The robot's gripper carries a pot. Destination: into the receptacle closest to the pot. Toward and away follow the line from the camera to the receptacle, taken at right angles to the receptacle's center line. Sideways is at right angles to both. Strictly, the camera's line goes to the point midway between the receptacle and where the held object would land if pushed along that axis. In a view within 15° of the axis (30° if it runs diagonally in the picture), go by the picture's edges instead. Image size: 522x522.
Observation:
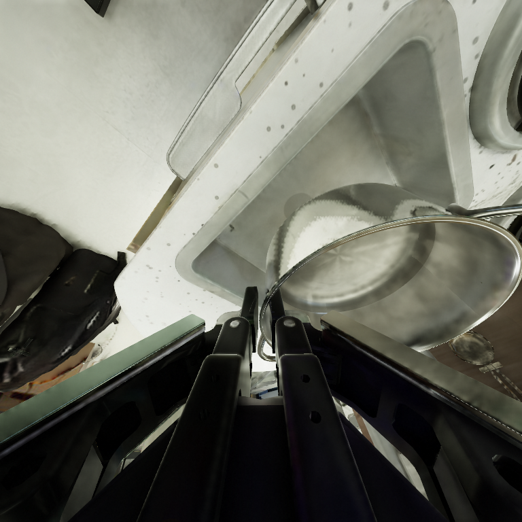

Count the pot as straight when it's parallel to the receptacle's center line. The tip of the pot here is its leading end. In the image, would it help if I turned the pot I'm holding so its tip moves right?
No
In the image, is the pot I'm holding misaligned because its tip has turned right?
Yes
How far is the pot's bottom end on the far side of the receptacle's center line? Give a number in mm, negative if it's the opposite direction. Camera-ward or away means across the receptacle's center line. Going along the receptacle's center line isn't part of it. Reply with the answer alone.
-8
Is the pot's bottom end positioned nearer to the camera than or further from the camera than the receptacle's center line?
nearer
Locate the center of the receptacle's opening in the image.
[322, 239]
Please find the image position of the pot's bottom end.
[337, 253]
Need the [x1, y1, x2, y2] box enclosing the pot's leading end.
[274, 189, 408, 294]
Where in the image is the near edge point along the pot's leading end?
[304, 206]
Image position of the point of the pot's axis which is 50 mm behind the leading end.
[364, 304]
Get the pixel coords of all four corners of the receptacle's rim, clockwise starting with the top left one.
[424, 21], [458, 211], [285, 320], [184, 269]
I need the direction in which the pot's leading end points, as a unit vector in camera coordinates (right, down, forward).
[-0.01, -0.65, 0.76]
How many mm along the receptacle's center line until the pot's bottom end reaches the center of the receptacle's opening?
33 mm
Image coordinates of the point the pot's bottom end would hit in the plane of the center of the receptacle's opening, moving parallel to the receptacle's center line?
[322, 232]
